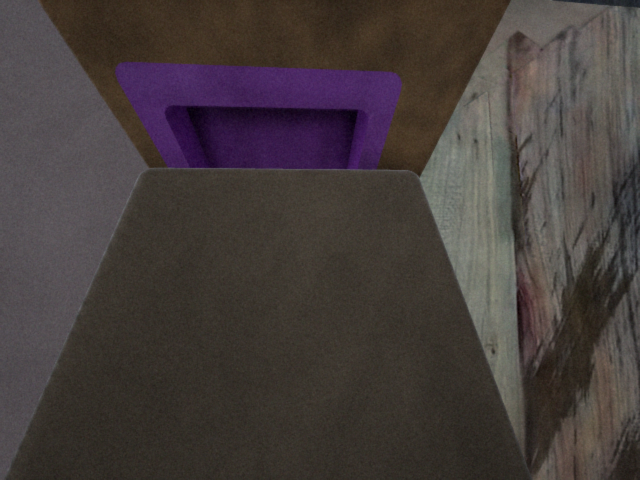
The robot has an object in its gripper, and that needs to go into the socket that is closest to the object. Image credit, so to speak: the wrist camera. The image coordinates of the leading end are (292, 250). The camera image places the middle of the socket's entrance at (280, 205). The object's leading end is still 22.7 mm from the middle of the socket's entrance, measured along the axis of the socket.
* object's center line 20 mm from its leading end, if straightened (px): (292, 316)
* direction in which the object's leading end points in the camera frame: [-0.06, -0.87, 0.49]
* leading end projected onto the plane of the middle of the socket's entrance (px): (292, 196)

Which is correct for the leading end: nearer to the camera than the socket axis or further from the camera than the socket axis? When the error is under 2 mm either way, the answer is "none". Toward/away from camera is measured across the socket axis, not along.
nearer

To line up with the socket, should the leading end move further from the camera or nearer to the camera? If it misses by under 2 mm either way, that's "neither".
further

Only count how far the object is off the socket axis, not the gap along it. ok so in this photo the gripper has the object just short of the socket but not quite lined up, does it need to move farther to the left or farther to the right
farther to the left

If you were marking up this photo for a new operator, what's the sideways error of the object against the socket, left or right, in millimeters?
Right, 4 mm

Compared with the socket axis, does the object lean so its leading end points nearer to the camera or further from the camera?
nearer
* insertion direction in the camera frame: [-0.07, -0.82, 0.57]
